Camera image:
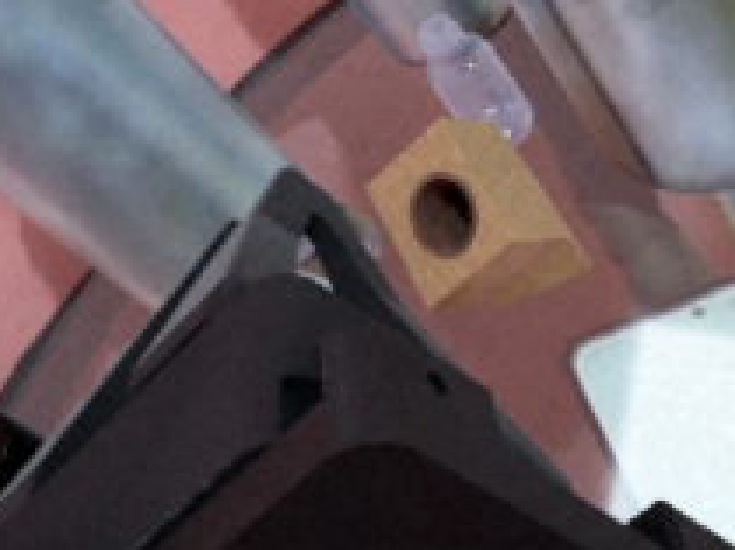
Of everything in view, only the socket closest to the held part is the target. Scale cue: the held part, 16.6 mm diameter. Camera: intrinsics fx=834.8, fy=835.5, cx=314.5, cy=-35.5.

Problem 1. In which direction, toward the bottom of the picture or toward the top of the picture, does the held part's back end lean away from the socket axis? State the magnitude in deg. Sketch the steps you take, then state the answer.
Leading end at [352, 248]
10 mm back along its center line: [326, 239]
If it were straight, that would be at [323, 250]
The difference has a component of 11.1 px toward the top of the picture
At about 4.61 px/mm, that's 11.1 / 4.61 = 2.4 mm
Its back end leans asin(2.4 / 10) = 14° that way, so its leading end points toward the bottom of the picture
Answer: up, 14 degrees
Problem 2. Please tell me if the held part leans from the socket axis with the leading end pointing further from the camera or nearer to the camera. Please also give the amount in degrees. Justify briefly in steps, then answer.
Leading end at [352, 248]
10 mm back along its center line: [326, 239]
If it were straight, that would be at [323, 250]
The difference has a component of 2.6 px nearer to the camera
At about 3.18 px/mm, that's 2.6 / 3.18 = 0.8 mm
Its back end leans asin(0.8 / 10) = 5° that way, so its leading end points further from the camera
Answer: further, 5 degrees
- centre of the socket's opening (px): [442, 214]
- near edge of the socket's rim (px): [471, 212]
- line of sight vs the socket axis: 36 degrees
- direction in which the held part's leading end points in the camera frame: [0.62, 0.43, 0.65]
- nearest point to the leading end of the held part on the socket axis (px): [355, 217]
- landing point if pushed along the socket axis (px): [440, 241]
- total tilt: 15 degrees
